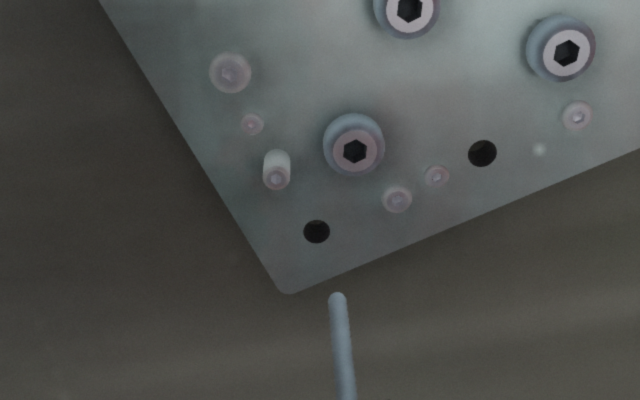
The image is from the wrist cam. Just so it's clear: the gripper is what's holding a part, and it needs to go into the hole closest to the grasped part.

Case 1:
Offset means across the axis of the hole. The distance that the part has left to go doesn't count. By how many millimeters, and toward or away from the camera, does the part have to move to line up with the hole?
2.4 mm away from the camera.
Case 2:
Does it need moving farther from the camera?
Yes.
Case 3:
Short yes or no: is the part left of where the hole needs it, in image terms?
No
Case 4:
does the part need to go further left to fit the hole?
yes
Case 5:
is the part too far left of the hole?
no
